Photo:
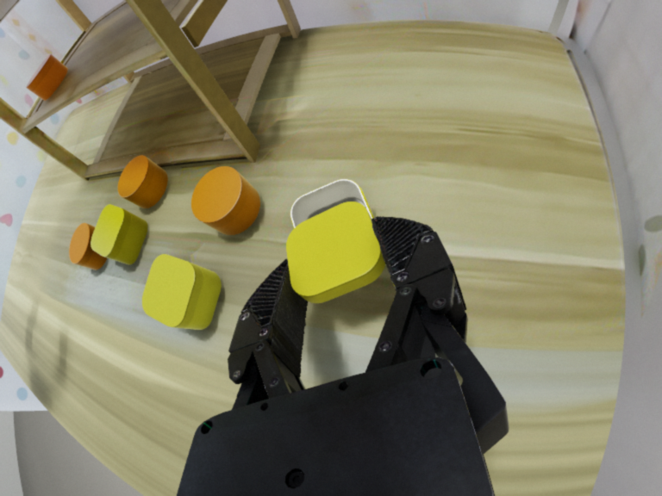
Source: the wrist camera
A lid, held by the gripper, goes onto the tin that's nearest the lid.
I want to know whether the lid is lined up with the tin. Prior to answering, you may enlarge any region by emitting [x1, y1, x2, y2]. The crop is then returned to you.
[230, 120, 520, 410]
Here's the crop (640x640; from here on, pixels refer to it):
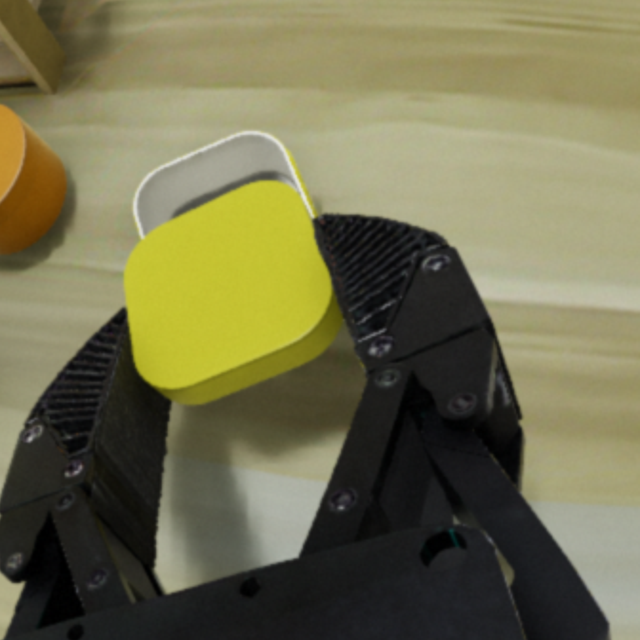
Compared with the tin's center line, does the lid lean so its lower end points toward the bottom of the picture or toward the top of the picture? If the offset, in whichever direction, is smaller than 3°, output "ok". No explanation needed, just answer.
down
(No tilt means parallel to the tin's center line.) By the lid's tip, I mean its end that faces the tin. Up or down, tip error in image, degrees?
Down 15.8°
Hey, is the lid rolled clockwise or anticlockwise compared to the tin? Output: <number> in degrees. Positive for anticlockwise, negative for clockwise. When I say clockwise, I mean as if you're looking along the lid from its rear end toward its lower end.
-1.1
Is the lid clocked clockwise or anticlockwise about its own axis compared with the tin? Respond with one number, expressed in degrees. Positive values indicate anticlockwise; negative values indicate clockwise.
-1.1
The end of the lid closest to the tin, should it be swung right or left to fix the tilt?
It should be swung left.
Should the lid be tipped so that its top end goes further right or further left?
right
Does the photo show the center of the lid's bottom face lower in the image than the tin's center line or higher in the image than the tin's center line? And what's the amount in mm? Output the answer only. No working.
30.2 mm lower
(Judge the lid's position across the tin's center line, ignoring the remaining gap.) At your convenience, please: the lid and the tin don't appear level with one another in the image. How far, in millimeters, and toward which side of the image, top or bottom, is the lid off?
Toward the bottom, 30.2 mm
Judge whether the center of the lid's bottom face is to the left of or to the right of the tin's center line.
right
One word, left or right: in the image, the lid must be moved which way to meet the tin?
left
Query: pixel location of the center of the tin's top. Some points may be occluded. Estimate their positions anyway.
(221, 218)
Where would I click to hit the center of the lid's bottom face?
(235, 298)
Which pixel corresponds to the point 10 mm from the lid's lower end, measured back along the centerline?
(219, 279)
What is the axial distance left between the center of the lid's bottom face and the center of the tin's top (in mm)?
15.1
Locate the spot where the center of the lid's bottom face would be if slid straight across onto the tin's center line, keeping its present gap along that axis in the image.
(208, 199)
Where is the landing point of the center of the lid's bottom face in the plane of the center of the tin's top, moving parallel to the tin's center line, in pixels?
(247, 311)
